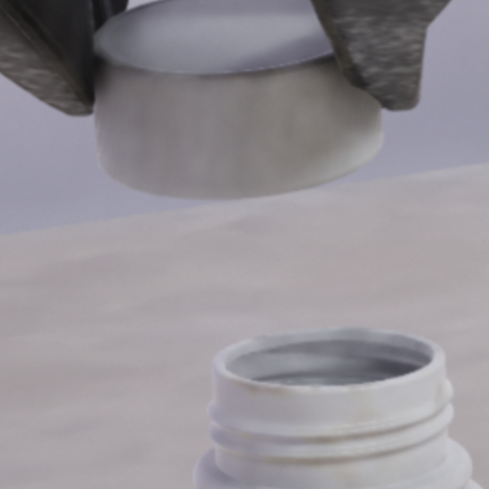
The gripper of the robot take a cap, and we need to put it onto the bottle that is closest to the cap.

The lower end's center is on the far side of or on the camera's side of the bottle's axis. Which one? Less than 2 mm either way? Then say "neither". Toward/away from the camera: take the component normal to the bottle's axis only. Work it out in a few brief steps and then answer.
Lower end at [240, 150], bottle at [328, 356]
Gap along the axis ≈ 24.8 mm
Pushed straight on, it lands at [250, 388]
Its miss has a component of 28.2 px towards the camera
Scale that way ≈ 2.65 px/mm
Offset = 28.2 / 2.65 = 10.6 mm
Answer: Camera's side
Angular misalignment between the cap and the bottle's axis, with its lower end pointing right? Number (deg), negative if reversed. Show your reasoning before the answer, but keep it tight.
Lower end at [240, 150]
10 mm back along its center line: [233, 55]
If it were straight, that would be at [236, 51]
The difference has a component of 3.1 px left
At about 10.08 px/mm, that's 3.1 / 10.08 = 0.3 mm
Its upper end leans asin(0.3 / 10) = 2° that way, so its lower end points right
Answer: 2
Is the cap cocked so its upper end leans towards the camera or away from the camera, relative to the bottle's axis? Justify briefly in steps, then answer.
If it were straight, the cap would be seen about 77° from end-on
It's seen about 70° from end-on
Its upper end leans 77 - 70 = 7° towards the camera, so its lower end points away from the camera
Answer: Towards
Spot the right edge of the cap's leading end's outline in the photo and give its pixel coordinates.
[383, 140]
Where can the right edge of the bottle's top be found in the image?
[446, 352]
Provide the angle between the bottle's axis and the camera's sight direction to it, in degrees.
74°
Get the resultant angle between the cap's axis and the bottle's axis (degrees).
7°
